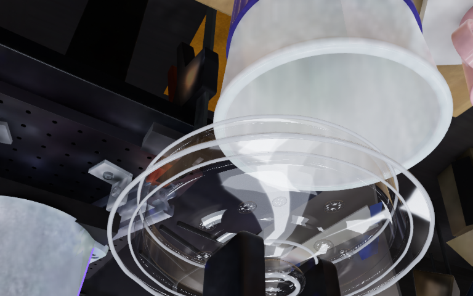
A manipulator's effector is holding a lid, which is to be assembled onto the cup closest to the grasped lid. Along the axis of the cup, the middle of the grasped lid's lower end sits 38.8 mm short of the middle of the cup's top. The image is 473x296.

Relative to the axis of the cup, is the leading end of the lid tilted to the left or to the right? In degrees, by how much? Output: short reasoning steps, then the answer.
Leading end at [266, 210]
20 mm back along its center line: [269, 266]
If it were straight, that would be at [265, 270]
The difference has a component of 4.9 px to the right
At about 3.42 px/mm, that's 4.9 / 3.42 = 1.4 mm
Its rear end leans asin(1.4 / 20) = 4° that way, so its leading end points to the left
So: Left, 4°
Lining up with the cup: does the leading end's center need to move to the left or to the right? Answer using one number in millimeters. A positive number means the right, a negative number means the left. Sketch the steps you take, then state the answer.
Leading end at [266, 210], cup at [327, 133]
Gap along the axis ≈ 38.8 mm
Pushed straight on, it lands at [267, 117]
Its miss has a component of 59.7 px to the left
Scale that way ≈ 2.65 px/mm
Offset = 59.7 / 2.65 = 22.5 mm
So: 22.5
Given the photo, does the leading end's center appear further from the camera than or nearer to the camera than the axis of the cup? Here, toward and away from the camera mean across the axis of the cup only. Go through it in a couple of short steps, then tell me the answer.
Leading end at [266, 210], cup at [327, 133]
Gap along the axis ≈ 38.8 mm
Pushed straight on, it lands at [267, 117]
Its miss has a component of 19.0 px nearer to the camera
Scale that way ≈ 1.65 px/mm
Offset = 19.0 / 1.65 = 11.5 mm
So: Nearer
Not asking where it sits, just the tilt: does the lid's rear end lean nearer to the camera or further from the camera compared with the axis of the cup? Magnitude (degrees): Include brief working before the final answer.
Leading end at [266, 210]
20 mm back along its center line: [269, 266]
If it were straight, that would be at [265, 270]
The difference has a component of 3.8 px nearer to the camera
At about 1.28 px/mm, that's 3.8 / 1.28 = 3.0 mm
Its rear end leans asin(3.0 / 20) = 9° that way, so its leading end points further from the camera
So: Nearer, 9°
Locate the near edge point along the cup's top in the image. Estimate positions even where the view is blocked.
[332, 43]
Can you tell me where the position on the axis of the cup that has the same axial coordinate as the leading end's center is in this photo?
[336, 225]
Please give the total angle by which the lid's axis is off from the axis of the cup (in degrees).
10°
